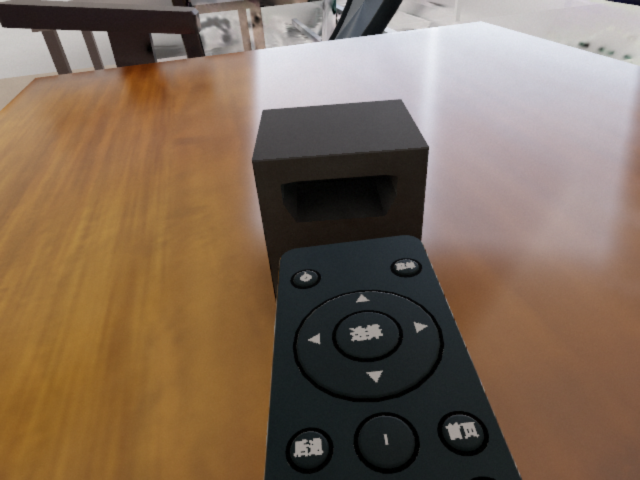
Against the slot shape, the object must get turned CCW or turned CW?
CW

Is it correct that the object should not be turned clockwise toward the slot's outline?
No

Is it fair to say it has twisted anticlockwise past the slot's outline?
Yes

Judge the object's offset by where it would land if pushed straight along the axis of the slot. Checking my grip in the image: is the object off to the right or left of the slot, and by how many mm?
Right, 1 mm

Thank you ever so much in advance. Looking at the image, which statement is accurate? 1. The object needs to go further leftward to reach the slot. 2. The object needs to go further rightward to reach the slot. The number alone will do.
1

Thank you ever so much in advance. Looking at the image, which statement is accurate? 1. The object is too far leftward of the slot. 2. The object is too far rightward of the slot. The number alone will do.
2

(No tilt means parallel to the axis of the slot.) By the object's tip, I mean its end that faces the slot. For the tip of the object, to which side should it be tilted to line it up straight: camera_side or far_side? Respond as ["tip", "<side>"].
["tip", "camera_side"]

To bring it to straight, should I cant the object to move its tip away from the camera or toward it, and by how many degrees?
Tip toward the camera, 2°

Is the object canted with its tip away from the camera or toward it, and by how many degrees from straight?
Tip away from the camera, 2°
